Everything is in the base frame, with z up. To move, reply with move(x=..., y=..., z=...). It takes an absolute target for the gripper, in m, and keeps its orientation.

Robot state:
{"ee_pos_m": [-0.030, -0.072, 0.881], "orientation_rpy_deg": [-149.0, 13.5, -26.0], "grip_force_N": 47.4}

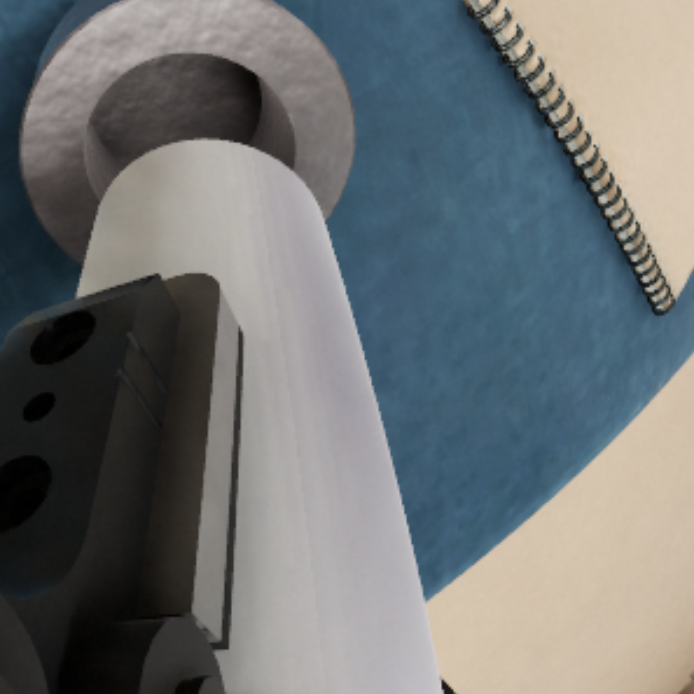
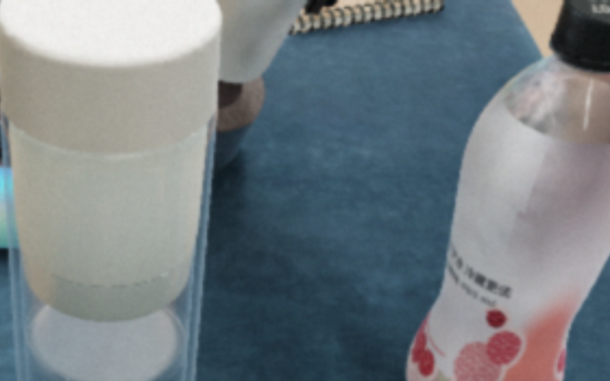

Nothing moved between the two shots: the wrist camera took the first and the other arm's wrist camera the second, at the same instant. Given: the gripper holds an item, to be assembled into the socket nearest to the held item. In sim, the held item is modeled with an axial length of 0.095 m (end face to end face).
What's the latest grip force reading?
47.4 N
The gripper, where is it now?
[-0.030, -0.072, 0.881]
